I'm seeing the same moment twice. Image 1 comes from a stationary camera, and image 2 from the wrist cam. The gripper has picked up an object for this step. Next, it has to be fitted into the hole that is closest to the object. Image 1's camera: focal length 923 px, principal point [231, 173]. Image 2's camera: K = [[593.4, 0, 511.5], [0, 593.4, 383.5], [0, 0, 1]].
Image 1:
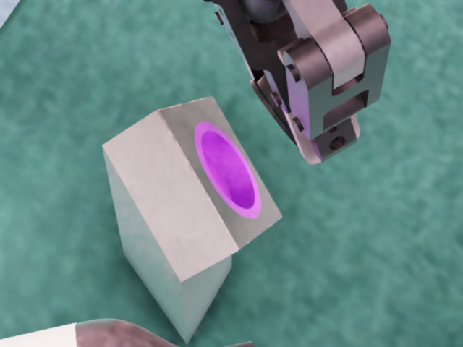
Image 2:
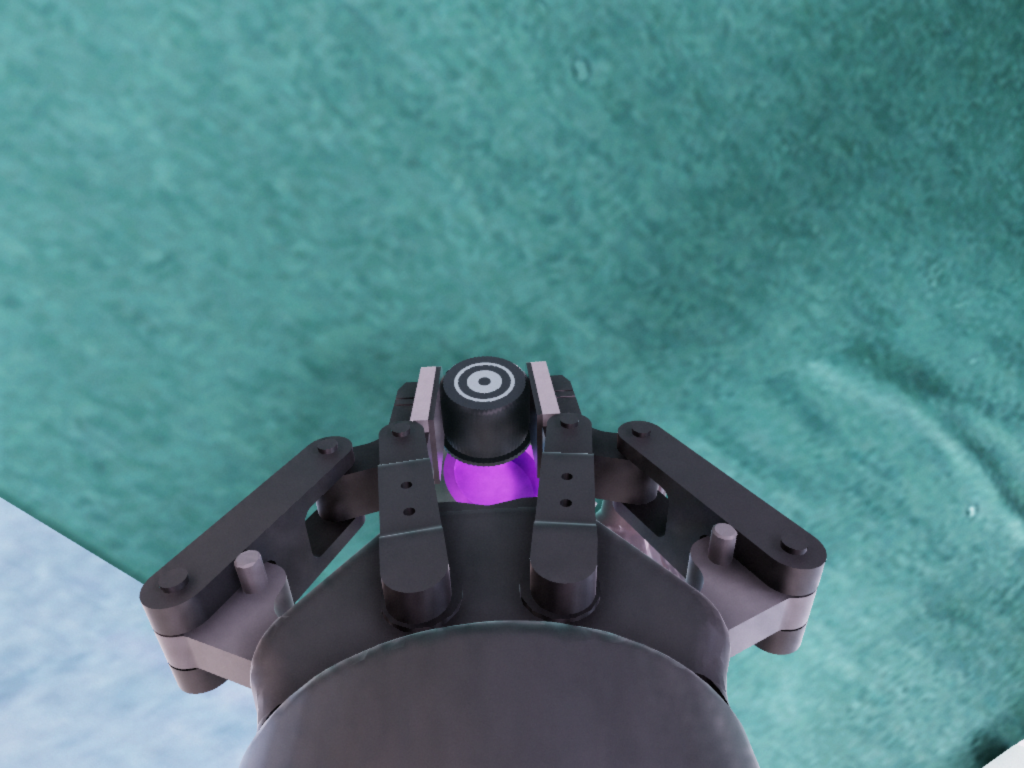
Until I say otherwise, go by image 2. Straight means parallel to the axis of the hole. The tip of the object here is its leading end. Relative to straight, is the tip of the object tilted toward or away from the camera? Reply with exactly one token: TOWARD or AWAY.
TOWARD
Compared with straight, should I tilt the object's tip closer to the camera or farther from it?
Farther from the camera.
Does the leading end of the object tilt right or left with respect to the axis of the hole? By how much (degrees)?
Right, 14°
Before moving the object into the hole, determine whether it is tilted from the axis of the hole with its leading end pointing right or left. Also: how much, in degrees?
Right, 14°
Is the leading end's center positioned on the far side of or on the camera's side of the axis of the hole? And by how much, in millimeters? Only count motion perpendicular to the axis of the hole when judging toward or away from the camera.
Camera's side, 3.2 mm
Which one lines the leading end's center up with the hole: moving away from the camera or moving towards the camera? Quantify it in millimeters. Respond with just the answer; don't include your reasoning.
Away, 3.2 mm
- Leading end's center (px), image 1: [276, 116]
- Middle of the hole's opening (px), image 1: [228, 169]
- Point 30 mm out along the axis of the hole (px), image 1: [296, 129]
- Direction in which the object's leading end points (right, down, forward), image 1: [-0.79, 0.60, 0.15]
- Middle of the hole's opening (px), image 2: [498, 473]
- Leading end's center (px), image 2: [486, 431]
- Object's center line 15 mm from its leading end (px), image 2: [485, 398]
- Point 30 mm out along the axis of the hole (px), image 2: [517, 423]
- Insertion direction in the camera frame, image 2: [-0.23, 0.67, 0.70]
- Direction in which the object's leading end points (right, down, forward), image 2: [0.00, 0.76, 0.65]
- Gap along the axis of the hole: 24.7 mm
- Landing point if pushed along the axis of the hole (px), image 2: [473, 472]
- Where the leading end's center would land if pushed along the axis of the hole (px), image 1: [222, 148]
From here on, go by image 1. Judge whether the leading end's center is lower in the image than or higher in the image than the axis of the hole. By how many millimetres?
Higher, 7.8 mm
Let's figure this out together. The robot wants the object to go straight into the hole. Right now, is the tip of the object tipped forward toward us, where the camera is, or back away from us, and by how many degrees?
Forward toward us, 13 degrees.
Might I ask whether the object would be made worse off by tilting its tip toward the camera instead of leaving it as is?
Yes
